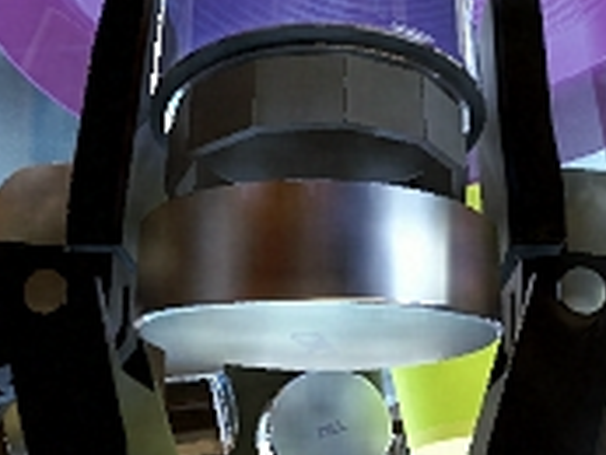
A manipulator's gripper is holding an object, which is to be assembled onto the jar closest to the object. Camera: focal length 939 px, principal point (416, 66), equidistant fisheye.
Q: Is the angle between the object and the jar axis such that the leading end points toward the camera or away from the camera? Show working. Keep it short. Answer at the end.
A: If it were straight, the object would be seen about 66° from end-on
It's seen about 73° from end-on
Its rear end leans 73 - 66 = 7° away from the camera, so its leading end points toward the camera
Final answer: toward
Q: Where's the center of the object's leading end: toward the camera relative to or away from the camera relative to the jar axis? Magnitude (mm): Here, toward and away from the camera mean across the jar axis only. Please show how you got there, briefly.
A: Leading end at (318, 241), jar at (318, 199)
Gap along the axis ≈ 4.9 mm
Pushed straight on, it lands at (318, 205)
Its miss has a component of 5.7 px away from the camera
Scale that way ≈ 3.58 px/mm
Offset = 5.7 / 3.58 = 1.6 mm
Final answer: away, 1.6 mm
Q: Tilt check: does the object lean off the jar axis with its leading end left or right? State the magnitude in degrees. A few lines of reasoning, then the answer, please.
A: Leading end at (318, 241)
10 mm back along its center line: (318, 322)
If it were straight, that would be at (320, 319)
The difference has a component of 2.1 px left
At about 8.52 px/mm, that's 2.1 / 8.52 = 0.2 mm
Its rear end leans asin(0.2 / 10) = 1° that way, so its leading end points right
Final answer: right, 1°
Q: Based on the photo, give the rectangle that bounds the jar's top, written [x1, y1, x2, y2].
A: [166, 121, 469, 258]
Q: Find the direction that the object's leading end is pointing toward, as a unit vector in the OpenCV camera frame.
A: [-0.03, -0.89, 0.46]
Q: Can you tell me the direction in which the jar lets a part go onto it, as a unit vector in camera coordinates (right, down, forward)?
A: [-0.06, -0.82, 0.56]
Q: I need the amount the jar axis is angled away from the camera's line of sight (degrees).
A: 64°
